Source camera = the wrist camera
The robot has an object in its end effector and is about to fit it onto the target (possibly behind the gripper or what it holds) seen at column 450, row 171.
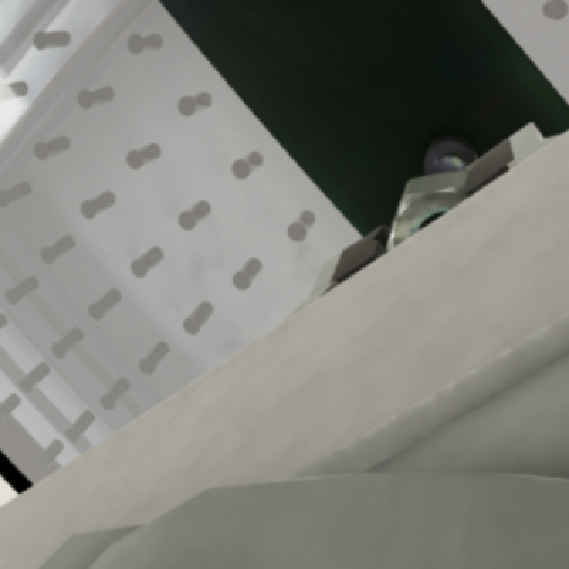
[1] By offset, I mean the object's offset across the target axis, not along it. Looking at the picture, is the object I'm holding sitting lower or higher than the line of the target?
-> higher
